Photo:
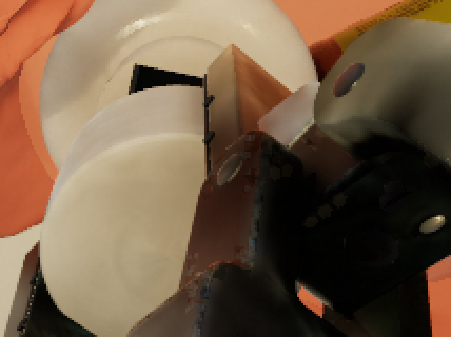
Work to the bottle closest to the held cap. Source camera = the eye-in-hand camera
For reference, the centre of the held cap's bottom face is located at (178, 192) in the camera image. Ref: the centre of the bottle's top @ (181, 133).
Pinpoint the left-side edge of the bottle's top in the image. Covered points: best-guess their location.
(91, 135)

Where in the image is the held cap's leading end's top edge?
(176, 85)

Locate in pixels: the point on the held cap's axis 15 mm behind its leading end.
(176, 241)

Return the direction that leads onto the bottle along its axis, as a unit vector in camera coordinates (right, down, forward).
[-0.10, -0.15, 0.98]

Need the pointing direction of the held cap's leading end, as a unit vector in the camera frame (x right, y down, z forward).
[-0.09, -0.38, 0.92]

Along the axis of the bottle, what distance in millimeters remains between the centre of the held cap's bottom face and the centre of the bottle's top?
Unclear when looking along the axis: probably 2 to 19 mm. A look from the side would help.

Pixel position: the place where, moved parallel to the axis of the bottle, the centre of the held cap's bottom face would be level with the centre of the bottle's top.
(179, 173)

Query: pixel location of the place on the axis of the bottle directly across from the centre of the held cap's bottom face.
(180, 149)

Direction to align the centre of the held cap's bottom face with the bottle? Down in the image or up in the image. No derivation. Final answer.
Up

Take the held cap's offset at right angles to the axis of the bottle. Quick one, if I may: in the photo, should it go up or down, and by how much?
Up, 7.2 mm

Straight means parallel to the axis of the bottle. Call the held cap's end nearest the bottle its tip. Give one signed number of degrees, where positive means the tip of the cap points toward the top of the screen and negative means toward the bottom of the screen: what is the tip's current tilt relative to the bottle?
13

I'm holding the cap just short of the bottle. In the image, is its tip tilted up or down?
Up
